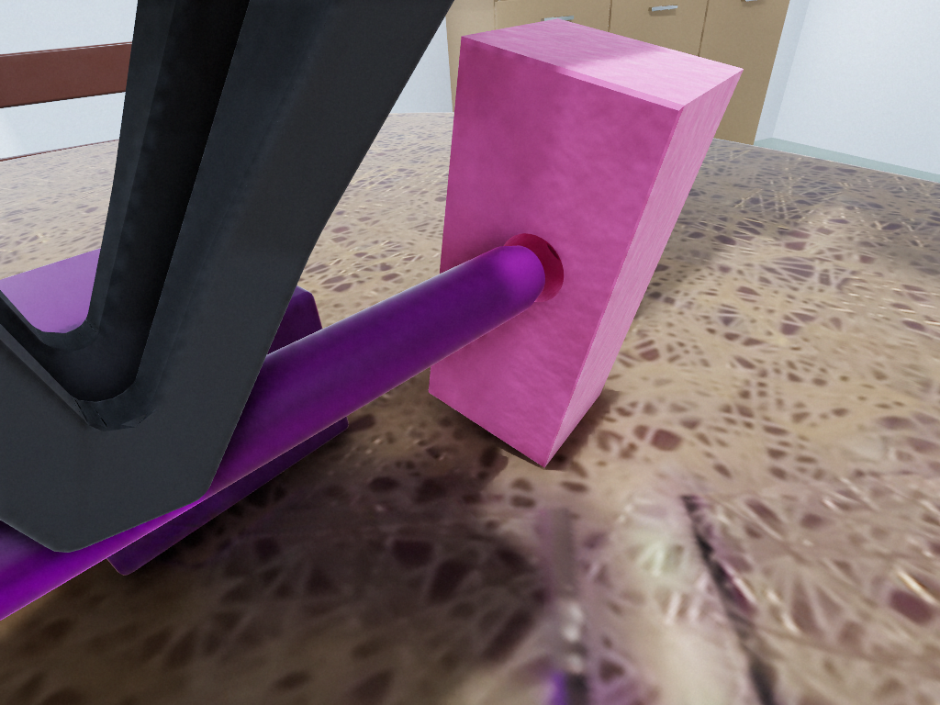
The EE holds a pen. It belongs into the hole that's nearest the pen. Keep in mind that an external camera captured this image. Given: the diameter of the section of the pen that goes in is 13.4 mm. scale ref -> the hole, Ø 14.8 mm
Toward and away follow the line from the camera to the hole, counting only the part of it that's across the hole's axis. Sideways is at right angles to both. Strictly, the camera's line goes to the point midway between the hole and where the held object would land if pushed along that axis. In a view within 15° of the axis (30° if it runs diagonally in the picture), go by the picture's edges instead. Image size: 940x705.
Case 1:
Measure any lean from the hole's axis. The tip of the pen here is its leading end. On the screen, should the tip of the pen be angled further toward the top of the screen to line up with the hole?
Yes
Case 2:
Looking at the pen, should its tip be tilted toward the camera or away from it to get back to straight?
away
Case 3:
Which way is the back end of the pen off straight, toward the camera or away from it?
Away from the camera, by 6.7°.
